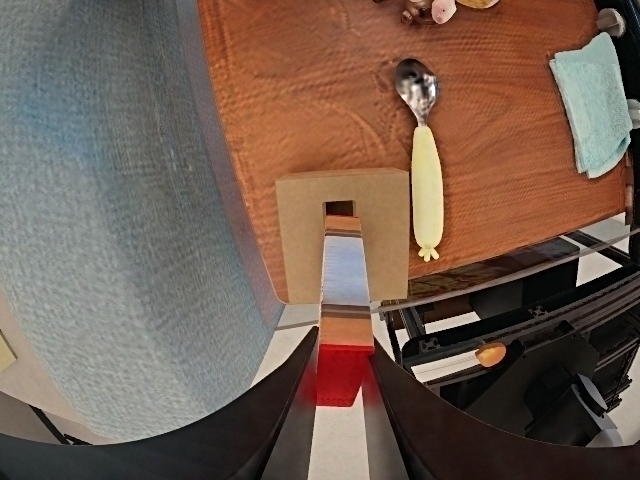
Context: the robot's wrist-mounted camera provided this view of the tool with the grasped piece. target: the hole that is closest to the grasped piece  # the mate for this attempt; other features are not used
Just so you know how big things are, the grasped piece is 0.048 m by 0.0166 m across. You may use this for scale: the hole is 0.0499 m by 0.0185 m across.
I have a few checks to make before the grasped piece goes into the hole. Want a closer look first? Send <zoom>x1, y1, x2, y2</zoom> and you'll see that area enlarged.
<zoom>170, 140, 510, 480</zoom>
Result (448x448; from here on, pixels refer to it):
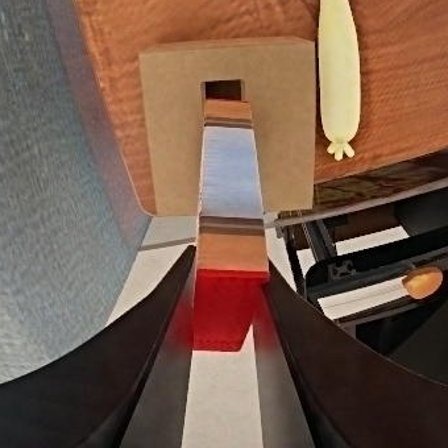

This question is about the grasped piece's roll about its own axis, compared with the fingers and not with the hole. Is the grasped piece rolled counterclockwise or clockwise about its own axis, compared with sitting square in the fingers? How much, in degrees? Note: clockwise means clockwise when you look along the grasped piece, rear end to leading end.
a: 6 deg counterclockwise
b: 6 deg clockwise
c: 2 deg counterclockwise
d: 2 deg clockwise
b

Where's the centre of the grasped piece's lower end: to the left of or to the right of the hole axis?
Left

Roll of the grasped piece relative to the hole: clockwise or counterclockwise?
Clockwise

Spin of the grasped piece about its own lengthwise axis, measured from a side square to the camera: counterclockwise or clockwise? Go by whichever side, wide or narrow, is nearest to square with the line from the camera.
Clockwise

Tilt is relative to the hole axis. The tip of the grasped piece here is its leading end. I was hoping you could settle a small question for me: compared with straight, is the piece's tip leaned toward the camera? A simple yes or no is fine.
Yes

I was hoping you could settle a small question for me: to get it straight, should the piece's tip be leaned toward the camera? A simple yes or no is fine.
No

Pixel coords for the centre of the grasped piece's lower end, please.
(222, 149)

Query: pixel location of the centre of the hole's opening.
(225, 137)

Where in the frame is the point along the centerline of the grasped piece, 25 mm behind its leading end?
(222, 192)

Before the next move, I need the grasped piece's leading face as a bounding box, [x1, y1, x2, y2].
[198, 97, 250, 191]

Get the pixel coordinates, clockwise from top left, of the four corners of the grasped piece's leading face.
(205, 97), (250, 100), (235, 191), (198, 189)

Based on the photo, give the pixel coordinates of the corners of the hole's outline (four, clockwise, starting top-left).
(200, 81), (244, 79), (248, 188), (208, 190)

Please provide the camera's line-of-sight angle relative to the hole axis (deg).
18

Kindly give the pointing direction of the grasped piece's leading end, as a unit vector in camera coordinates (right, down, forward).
[0.04, -0.59, 0.81]

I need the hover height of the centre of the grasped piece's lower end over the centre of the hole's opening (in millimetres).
9.9

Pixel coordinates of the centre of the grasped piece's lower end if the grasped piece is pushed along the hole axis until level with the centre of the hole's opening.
(222, 141)
